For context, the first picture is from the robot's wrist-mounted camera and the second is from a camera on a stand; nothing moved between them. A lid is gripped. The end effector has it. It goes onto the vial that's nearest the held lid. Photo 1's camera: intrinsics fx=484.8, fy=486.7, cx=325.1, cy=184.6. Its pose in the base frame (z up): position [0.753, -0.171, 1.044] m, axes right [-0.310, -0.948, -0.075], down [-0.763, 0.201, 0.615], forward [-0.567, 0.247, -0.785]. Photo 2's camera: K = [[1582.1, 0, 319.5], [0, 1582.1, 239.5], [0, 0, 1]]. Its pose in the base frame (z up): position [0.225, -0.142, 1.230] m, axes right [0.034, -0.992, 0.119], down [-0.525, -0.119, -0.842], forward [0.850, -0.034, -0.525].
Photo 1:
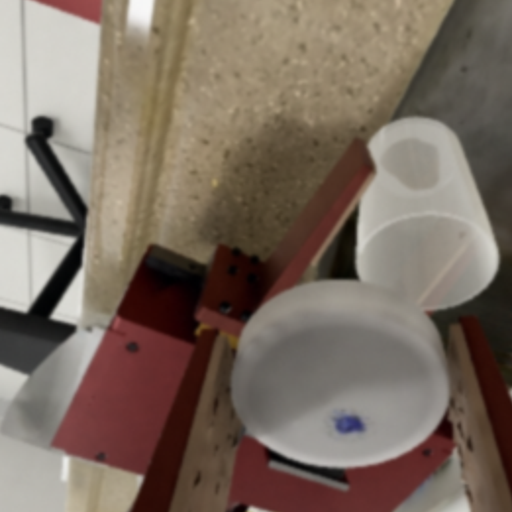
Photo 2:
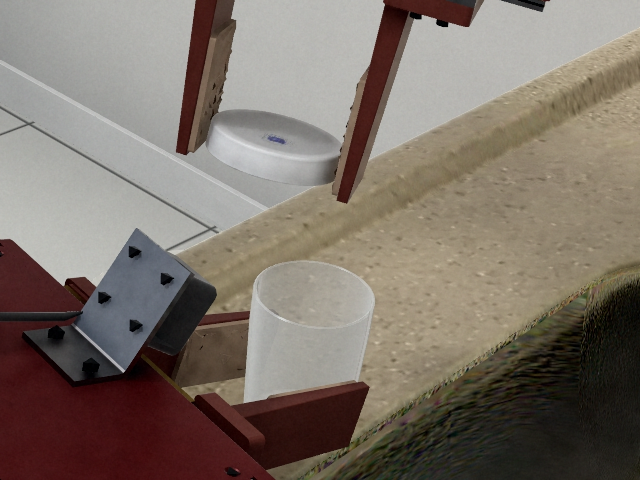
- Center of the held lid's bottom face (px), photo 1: (339, 362)
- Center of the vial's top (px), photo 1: (426, 266)
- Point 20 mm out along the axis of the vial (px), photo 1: (433, 326)
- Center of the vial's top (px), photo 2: (314, 292)
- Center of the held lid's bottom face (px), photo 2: (272, 159)
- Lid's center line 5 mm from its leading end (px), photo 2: (275, 144)
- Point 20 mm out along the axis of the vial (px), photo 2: (321, 240)
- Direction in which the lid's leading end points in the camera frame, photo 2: [-0.24, 0.91, 0.35]
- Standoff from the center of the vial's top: 37.7 mm
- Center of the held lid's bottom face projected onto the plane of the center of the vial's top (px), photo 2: (260, 258)
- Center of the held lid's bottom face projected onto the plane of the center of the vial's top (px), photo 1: (347, 237)
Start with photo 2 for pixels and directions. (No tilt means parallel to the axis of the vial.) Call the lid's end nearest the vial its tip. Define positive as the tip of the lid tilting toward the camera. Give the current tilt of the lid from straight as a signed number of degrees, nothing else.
11.1
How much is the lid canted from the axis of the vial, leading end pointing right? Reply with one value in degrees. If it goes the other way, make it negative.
-6.6
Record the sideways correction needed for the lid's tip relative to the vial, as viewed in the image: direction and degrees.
Right, 6.6°
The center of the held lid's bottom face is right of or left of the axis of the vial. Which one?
Left
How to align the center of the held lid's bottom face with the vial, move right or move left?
Right
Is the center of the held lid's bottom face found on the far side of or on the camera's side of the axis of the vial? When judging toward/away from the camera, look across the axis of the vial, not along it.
Far side
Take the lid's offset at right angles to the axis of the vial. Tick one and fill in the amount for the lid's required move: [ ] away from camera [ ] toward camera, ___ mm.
Toward camera, 15.9 mm
